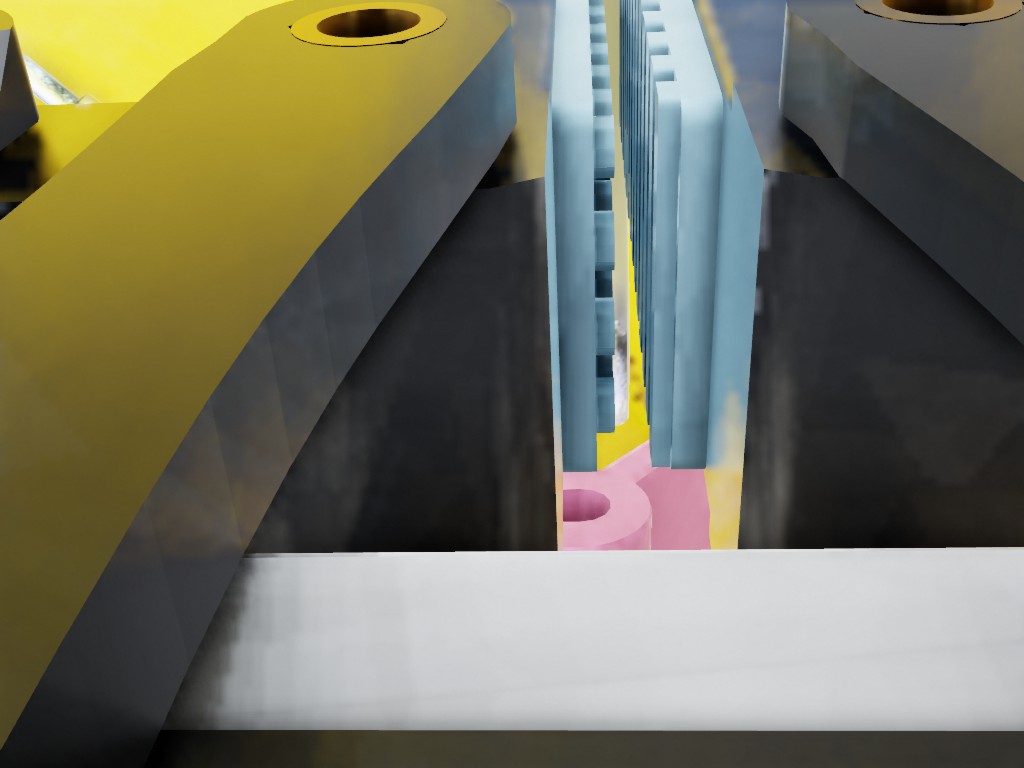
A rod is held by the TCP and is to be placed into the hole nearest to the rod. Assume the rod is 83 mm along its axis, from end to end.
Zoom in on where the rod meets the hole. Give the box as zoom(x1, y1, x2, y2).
zoom(390, 170, 890, 670)
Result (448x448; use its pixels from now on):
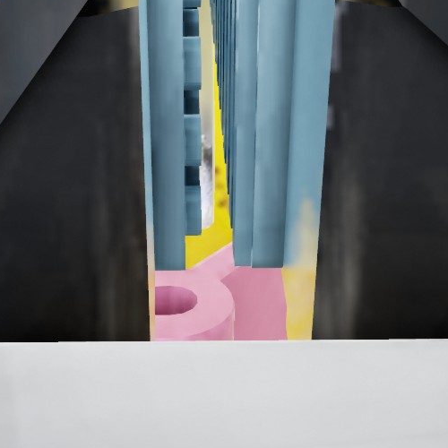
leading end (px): [200, 223]
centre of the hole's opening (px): [164, 300]
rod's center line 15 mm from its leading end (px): [201, 120]
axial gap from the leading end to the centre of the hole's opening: 13.5 mm
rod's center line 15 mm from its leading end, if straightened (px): [201, 114]
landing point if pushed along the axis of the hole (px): [199, 313]
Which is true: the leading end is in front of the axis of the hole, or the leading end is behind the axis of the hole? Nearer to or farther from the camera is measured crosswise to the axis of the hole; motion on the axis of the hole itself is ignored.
in front
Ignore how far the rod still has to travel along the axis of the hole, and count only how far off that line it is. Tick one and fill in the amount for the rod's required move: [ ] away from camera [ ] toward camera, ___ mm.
Away from camera, 3.3 mm
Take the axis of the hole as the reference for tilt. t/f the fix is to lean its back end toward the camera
false
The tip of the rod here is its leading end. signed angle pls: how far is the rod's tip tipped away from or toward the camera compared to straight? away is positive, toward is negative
+7°
